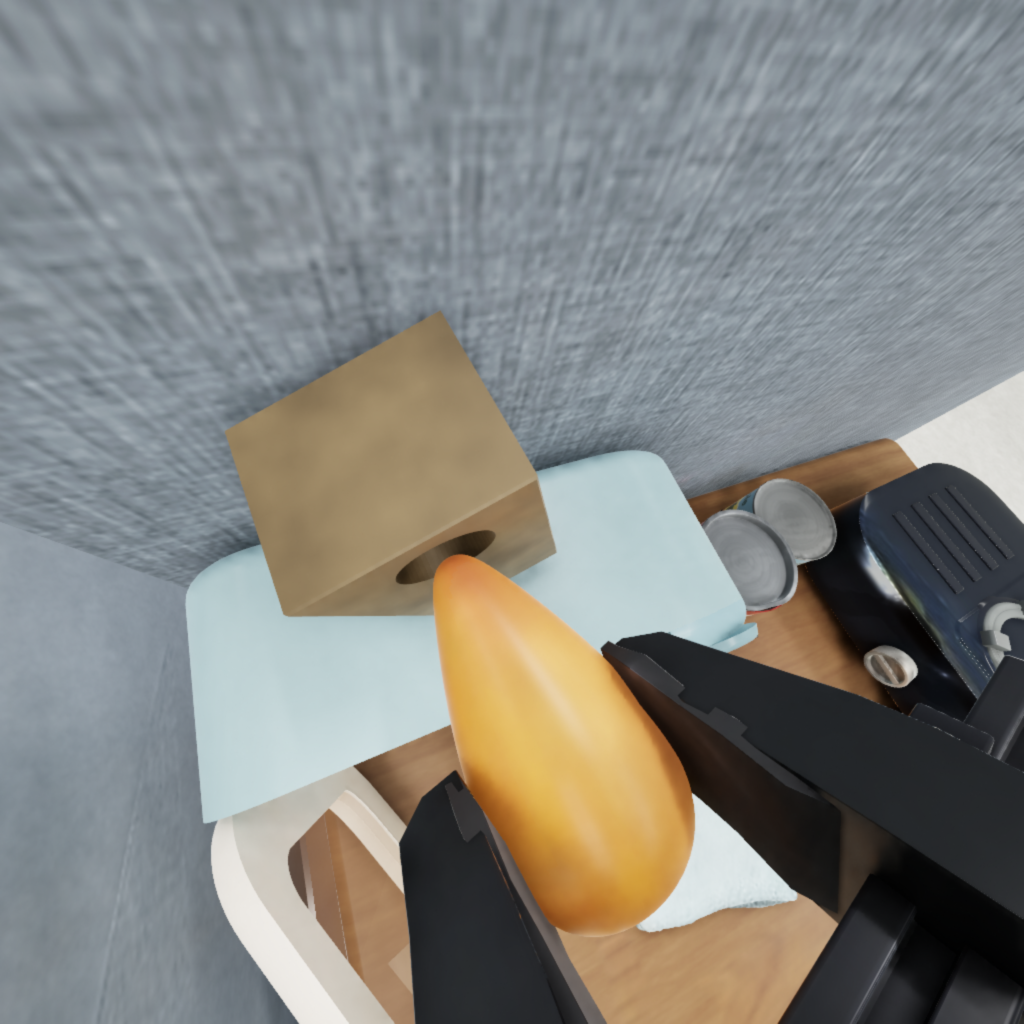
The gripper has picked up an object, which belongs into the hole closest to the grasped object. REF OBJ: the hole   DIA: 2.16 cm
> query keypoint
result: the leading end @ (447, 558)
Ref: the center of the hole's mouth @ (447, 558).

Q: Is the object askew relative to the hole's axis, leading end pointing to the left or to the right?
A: left

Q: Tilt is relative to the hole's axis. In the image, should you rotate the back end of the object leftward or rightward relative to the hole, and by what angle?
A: Leftward, 4.9°

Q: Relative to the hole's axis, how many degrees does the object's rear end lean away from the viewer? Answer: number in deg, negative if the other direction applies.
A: -0.4

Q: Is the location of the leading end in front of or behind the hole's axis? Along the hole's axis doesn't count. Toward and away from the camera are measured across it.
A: in front

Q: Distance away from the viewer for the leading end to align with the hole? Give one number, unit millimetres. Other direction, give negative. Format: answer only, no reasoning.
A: +4.1
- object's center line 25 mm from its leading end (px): (517, 678)
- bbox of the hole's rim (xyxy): [395, 530, 495, 584]
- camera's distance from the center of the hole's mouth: 8.1 cm
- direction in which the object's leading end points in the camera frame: [-0.53, -0.80, 0.28]
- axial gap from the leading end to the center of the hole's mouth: 1.1 mm
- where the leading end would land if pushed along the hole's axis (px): (445, 553)
